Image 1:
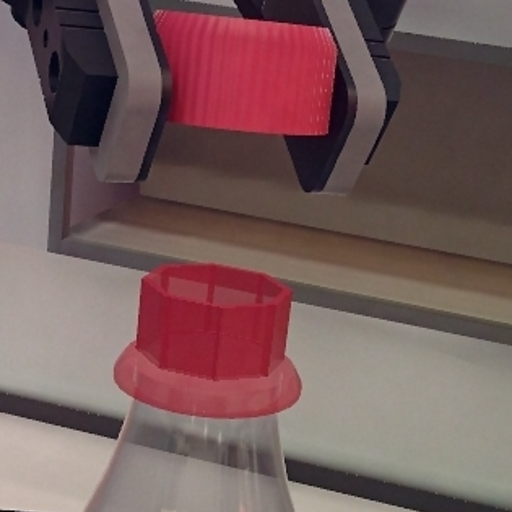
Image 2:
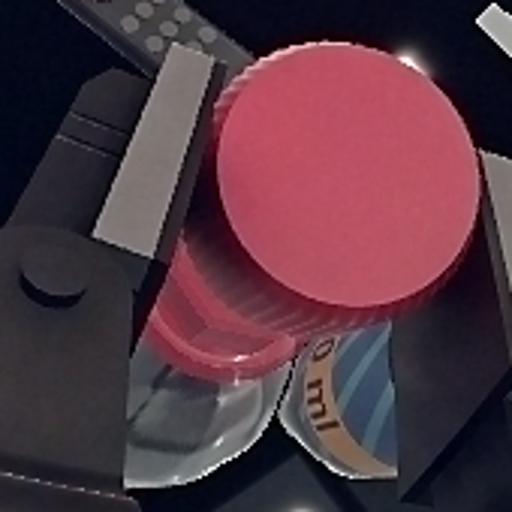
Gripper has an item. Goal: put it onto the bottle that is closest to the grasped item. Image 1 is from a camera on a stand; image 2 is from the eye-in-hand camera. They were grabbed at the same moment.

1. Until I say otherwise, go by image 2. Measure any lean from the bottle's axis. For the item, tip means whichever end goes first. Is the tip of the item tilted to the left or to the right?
The tip is tilted to the right.

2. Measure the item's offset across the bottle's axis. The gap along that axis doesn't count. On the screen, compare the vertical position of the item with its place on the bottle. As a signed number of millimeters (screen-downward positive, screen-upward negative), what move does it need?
-1.5 mm

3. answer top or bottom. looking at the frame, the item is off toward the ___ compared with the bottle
bottom

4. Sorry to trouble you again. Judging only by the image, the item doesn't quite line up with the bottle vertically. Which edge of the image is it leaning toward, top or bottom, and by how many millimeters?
Bottom, 1.5 mm

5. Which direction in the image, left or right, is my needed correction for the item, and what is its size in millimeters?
Right, 0.8 mm

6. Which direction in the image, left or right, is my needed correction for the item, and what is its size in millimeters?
Right, 0.8 mm

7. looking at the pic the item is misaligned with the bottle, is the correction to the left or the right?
to the right

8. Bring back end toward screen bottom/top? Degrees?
Toward screen top, 5.1°

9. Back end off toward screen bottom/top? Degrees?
Toward screen bottom, 5.1°

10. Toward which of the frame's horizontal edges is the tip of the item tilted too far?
Toward the top edge
